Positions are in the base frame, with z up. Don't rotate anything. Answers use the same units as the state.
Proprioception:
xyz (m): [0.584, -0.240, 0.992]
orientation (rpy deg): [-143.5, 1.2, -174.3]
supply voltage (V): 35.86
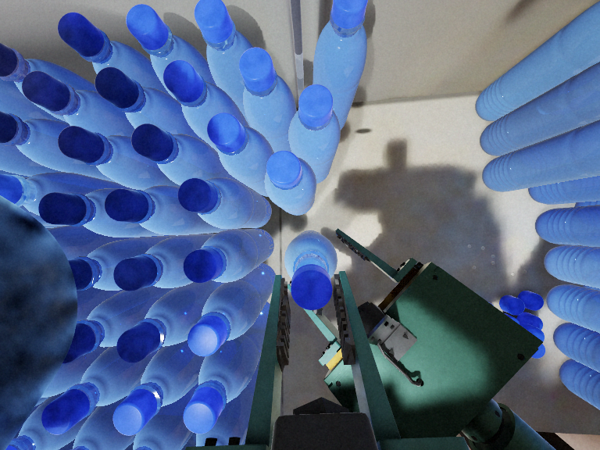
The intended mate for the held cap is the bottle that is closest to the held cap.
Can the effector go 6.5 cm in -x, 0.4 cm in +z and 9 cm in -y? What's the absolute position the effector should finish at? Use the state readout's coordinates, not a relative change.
[0.519, -0.330, 0.996]
